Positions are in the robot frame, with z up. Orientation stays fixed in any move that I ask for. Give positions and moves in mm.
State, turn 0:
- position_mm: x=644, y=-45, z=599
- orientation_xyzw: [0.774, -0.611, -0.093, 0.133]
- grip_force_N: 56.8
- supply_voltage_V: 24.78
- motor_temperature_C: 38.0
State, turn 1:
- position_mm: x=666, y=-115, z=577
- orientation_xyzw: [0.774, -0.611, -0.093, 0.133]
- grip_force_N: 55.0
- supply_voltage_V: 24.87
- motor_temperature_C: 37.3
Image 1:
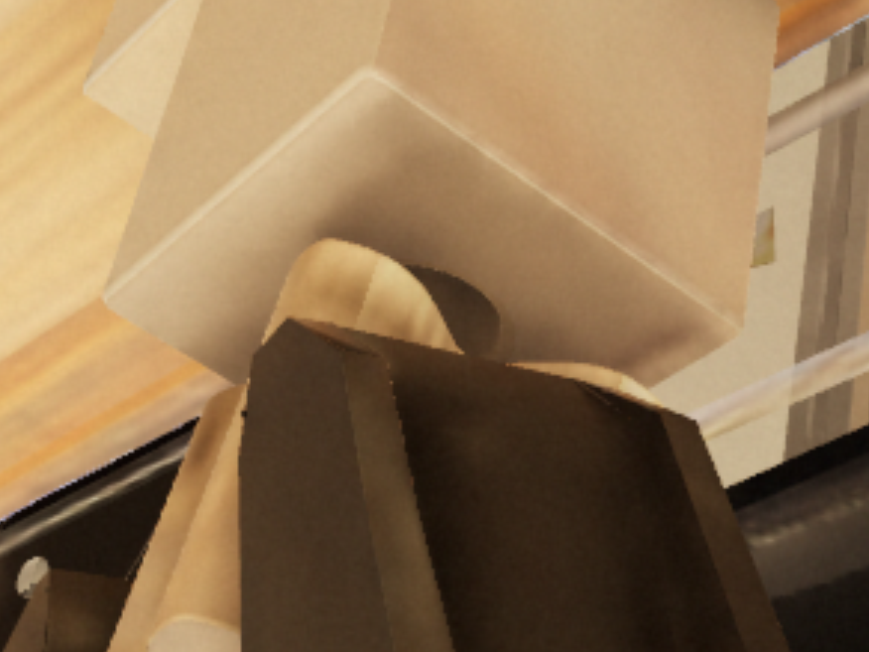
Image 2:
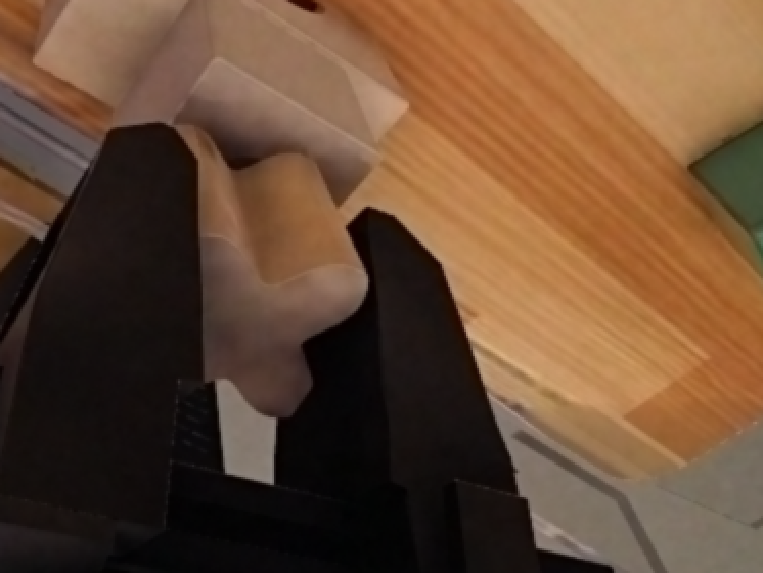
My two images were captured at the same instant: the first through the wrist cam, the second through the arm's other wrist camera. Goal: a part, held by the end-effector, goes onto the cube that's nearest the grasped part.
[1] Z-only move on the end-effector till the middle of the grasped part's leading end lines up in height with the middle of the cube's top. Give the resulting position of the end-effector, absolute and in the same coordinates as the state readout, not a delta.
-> x=666, y=-115, z=573
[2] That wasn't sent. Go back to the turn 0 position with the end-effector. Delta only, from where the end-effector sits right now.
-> x=-22, y=70, z=22
